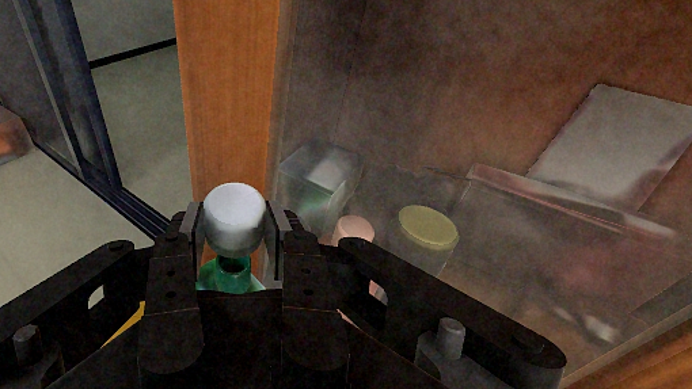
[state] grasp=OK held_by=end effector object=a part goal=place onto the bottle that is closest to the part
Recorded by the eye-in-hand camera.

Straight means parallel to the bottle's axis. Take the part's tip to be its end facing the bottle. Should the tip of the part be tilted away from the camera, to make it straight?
No
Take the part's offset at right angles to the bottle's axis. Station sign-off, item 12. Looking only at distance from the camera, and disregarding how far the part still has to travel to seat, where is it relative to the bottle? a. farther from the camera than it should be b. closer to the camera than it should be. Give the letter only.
b
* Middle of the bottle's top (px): (233, 260)
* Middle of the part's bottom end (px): (234, 232)
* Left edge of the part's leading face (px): (205, 231)
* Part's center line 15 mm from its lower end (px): (234, 214)
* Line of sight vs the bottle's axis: 36°
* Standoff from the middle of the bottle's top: 35.9 mm
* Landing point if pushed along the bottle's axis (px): (233, 271)
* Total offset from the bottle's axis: 8.1 mm
